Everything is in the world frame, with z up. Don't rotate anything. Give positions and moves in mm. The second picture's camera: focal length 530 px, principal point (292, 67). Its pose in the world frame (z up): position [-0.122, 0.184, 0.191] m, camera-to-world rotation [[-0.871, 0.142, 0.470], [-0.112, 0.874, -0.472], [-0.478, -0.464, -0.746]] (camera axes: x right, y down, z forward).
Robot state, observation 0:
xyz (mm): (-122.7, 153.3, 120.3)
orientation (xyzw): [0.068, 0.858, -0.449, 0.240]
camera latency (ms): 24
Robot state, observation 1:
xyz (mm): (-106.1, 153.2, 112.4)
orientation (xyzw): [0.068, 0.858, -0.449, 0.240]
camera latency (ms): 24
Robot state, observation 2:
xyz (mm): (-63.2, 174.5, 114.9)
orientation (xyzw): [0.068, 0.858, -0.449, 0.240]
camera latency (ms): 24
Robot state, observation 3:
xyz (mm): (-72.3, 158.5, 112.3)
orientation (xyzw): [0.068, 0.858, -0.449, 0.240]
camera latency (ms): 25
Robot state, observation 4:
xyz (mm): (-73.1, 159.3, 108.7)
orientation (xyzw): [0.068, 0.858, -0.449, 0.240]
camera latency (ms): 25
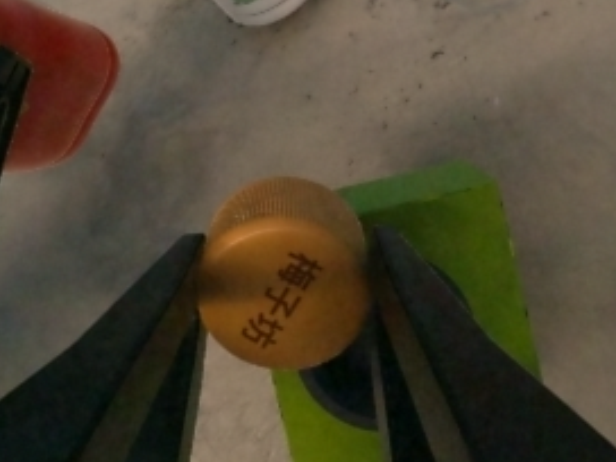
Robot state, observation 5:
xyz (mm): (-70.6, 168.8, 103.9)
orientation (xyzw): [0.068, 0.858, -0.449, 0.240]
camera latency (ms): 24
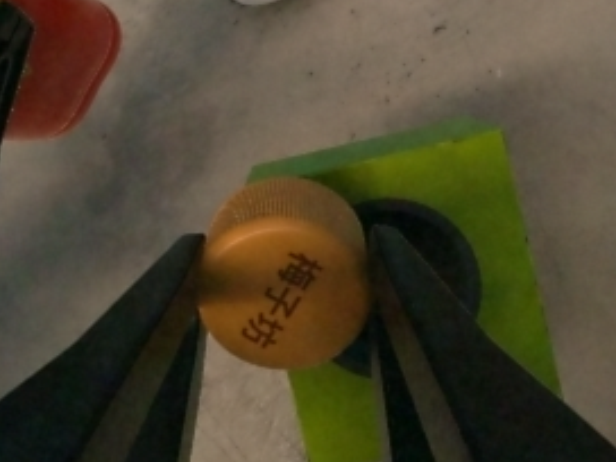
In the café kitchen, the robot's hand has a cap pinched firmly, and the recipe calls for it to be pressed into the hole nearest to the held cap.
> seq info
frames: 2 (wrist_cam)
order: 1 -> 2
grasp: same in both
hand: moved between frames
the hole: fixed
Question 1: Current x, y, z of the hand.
(-70.6, 168.8, 103.9)
